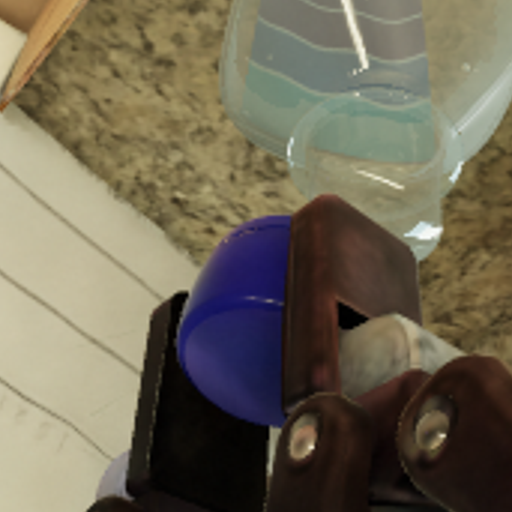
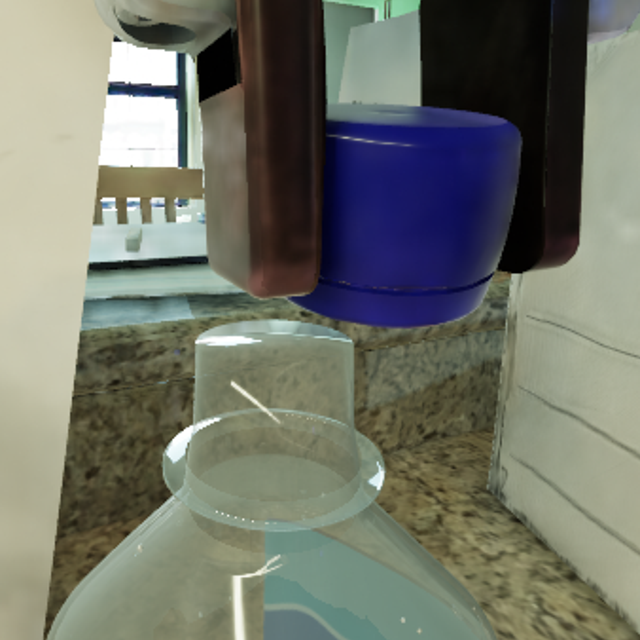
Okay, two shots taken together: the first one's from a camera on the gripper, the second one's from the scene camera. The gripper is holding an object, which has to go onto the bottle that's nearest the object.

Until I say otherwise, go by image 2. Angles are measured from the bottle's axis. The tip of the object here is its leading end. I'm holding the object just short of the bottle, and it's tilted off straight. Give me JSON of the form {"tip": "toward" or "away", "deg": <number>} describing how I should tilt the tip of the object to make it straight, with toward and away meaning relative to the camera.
{"tip": "toward", "deg": 11}

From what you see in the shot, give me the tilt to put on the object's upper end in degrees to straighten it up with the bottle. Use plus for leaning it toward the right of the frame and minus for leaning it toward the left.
-3°
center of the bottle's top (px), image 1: (375, 232)
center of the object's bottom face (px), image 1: (295, 279)
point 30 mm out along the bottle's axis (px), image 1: (374, 376)
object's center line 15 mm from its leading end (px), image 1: (276, 341)
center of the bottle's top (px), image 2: (274, 339)
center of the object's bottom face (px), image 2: (369, 280)
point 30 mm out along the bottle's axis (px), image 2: (276, 126)
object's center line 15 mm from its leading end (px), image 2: (384, 169)
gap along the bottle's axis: 0.010 m
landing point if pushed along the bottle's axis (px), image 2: (366, 349)
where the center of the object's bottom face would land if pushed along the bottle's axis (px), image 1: (298, 237)
